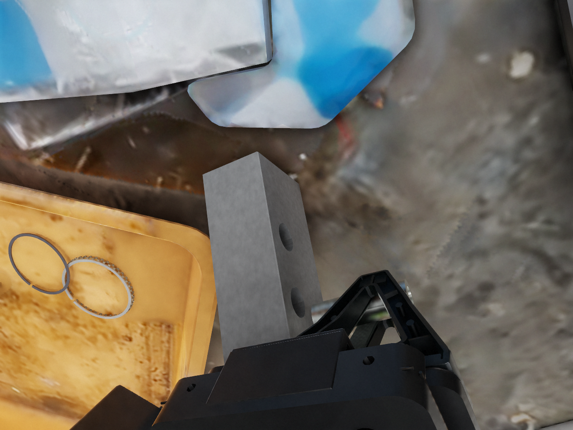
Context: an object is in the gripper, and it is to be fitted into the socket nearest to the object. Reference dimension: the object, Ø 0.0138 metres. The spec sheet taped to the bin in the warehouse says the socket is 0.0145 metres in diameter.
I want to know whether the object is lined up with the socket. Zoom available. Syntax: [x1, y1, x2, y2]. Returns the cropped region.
[250, 230, 410, 390]
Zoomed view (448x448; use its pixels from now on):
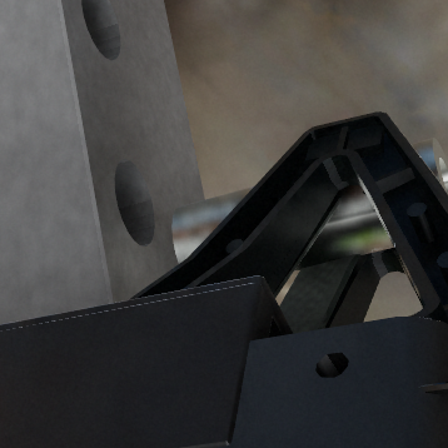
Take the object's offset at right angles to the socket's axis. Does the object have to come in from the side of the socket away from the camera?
No
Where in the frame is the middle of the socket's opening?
[135, 202]
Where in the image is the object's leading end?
[190, 249]
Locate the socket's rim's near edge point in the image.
[117, 205]
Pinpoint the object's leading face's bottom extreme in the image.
[202, 293]
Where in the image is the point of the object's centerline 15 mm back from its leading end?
[278, 227]
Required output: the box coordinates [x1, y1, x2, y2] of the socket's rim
[114, 158, 154, 246]
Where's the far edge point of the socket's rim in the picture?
[151, 199]
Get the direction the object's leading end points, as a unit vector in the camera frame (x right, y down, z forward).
[-0.88, 0.32, 0.34]
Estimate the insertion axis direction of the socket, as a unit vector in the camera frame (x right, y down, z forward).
[-0.88, 0.31, 0.36]
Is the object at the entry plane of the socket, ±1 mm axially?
no
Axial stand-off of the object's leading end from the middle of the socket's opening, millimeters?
8 mm
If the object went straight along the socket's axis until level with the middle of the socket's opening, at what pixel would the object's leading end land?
[145, 261]
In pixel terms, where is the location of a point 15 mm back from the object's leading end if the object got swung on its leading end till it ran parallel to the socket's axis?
[278, 227]
